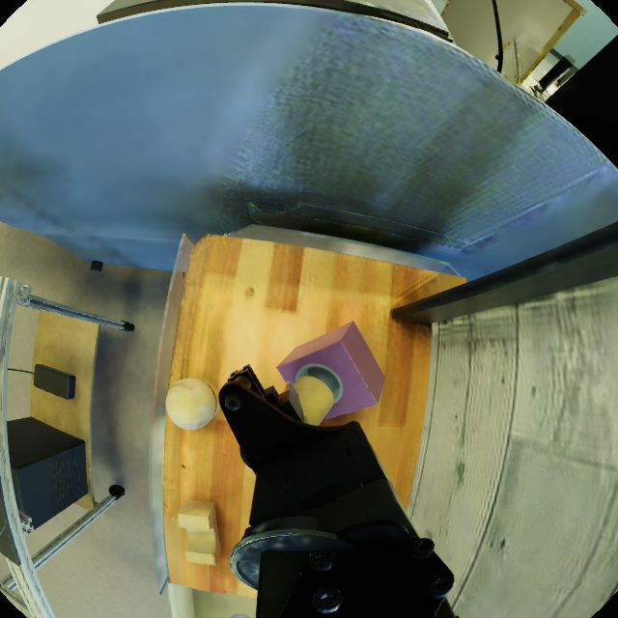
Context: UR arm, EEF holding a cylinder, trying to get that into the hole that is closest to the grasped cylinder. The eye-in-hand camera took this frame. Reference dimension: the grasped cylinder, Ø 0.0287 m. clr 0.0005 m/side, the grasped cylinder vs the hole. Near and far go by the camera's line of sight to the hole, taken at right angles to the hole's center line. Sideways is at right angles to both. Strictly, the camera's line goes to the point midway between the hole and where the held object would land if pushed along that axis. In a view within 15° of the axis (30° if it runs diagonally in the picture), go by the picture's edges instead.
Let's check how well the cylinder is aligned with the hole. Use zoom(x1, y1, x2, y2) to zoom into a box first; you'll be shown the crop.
zoom(290, 340, 390, 440)
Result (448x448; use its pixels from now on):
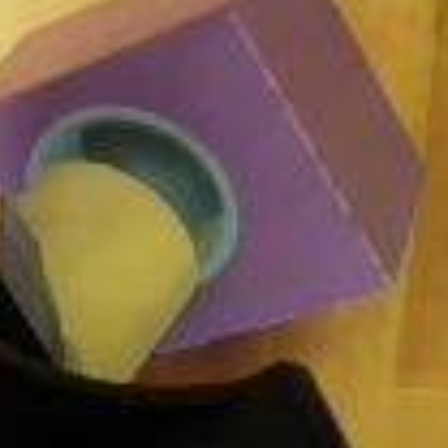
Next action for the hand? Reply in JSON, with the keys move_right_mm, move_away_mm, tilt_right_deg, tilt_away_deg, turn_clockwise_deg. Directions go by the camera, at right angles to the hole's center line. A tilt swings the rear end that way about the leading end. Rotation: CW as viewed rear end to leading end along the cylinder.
{"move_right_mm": -0.4, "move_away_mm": -2.3, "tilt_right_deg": 5, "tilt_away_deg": -8, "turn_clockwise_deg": 0}
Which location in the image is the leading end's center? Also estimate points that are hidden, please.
(109, 241)
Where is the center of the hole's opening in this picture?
(129, 203)
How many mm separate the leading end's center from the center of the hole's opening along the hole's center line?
7.1 mm
